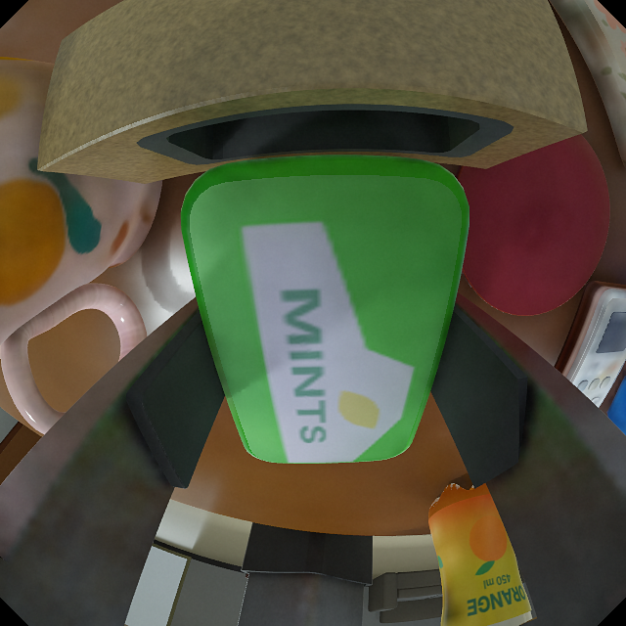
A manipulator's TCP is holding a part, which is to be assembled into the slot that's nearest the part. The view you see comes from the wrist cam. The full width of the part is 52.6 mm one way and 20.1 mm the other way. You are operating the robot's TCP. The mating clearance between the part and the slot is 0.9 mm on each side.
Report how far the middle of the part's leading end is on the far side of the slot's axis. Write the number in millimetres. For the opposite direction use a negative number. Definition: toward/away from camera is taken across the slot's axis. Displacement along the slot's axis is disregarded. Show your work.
Leading end at (324, 155), slot at (321, 133)
Gap along the axis ≈ 4.4 mm
Pushed straight in, it lands at (323, 133)
Its miss has a component of 0.1 px away from the camera
Scale that way ≈ 1.71 px/mm
Offset = 0.1 / 1.71 = 0.1 mm
So: 0.1
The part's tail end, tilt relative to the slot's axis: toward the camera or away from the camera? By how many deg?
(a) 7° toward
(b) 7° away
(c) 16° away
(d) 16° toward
c
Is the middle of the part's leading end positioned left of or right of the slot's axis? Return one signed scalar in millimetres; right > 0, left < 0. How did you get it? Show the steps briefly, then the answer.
Leading end at (324, 155), slot at (321, 133)
Gap along the axis ≈ 4.4 mm
Pushed straight in, it lands at (323, 133)
Its miss has a component of 1.6 px right
Scale that way ≈ 5.43 px/mm
Offset = 1.6 / 5.43 = 0.3 mm
So: 0.3
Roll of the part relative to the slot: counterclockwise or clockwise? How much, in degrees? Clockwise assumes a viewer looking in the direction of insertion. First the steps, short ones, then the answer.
Across its leading end, its midline runs from (212, 164) to (434, 160)
Matched to the slot, that would run from (215, 164) to (437, 160)
So it's rolled about 5° clockwise
So: 5° clockwise
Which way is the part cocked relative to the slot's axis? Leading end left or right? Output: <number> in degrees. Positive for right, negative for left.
0
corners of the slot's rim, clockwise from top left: (158, 137), (488, 123), (445, 154), (211, 161)
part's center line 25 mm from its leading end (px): (326, 277)
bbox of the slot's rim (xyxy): [158, 123, 488, 161]
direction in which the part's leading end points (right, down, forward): [-0.04, -0.85, -0.52]
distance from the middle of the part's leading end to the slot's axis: 0.3 mm
